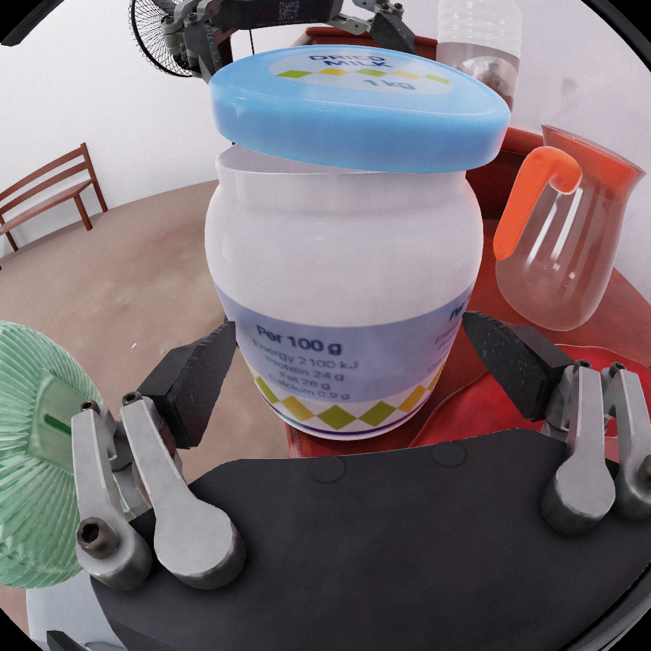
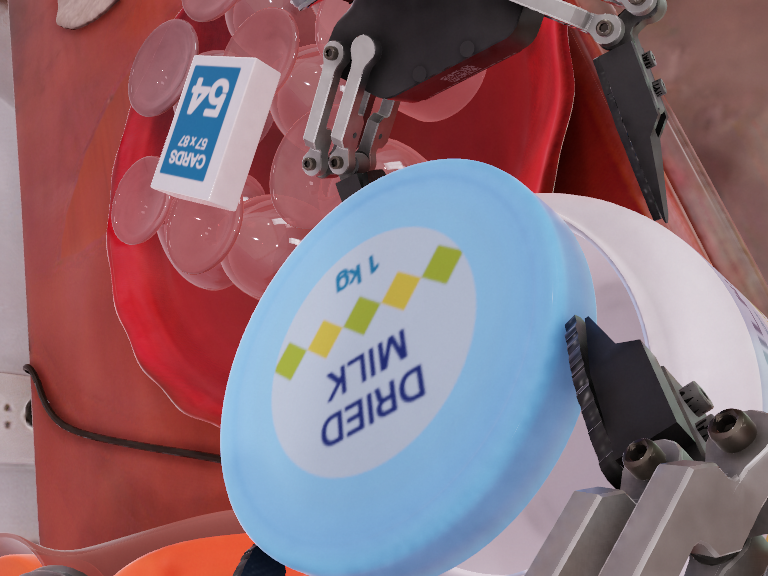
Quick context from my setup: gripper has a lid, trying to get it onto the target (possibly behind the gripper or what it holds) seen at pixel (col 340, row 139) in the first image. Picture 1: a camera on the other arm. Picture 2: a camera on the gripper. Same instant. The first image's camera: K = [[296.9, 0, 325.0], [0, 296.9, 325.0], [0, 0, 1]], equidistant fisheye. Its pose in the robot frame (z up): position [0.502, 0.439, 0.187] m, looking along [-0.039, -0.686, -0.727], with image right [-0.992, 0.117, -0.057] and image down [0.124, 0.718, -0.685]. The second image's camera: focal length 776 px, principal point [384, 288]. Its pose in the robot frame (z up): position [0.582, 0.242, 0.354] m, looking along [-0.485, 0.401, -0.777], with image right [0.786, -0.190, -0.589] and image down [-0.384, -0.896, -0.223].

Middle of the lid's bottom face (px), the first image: [359, 100]
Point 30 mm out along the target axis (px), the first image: [337, 74]
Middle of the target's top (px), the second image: [463, 382]
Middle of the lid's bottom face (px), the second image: [402, 367]
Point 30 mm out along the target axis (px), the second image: [404, 367]
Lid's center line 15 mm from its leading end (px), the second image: [366, 345]
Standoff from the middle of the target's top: 18.2 mm
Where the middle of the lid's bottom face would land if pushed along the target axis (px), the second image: [437, 376]
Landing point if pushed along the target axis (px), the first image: [360, 140]
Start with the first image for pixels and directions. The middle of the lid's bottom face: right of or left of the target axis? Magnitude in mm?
Right, 8.5 mm
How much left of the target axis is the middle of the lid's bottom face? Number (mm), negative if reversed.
-8.5
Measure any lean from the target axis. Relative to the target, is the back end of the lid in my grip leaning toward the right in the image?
Yes
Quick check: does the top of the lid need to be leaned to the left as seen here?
Yes.
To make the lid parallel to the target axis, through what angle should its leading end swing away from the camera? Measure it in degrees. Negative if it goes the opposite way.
-16
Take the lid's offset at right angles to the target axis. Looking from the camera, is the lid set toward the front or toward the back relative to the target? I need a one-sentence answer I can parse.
It is set toward the front.
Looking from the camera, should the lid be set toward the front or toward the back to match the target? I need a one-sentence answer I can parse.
It should be set toward the back.
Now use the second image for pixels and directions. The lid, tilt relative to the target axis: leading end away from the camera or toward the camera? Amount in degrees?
Toward, 11 degrees
